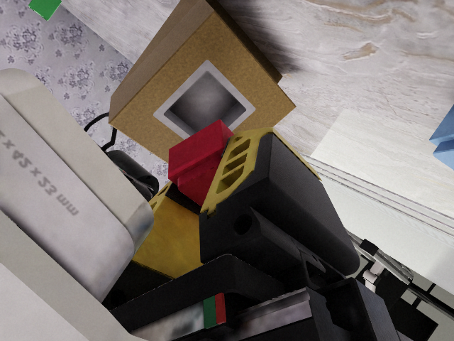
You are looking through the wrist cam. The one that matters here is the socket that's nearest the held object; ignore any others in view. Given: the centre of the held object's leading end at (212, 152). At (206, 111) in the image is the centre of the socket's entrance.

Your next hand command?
Swing the held object's rear end 10 degrees right and 9 degrees to the near side, pivoting on its leading end. Turn it 6 degrees counterclockwise, as seen from its rear end. Move the held object 4.7 mm right and 4.0 mm to the near side. Then guide it straight in.
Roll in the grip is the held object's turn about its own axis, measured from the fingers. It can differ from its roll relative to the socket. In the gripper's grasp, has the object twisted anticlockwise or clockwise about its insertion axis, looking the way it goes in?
Clockwise
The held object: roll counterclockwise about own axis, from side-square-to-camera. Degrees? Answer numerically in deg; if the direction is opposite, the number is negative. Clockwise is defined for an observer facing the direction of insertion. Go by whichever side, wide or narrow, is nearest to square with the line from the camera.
32
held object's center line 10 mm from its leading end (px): (213, 166)
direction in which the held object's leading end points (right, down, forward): [-0.10, -0.75, 0.66]
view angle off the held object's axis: 45 degrees
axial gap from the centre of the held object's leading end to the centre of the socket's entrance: 34.7 mm
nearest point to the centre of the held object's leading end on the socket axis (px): (218, 143)
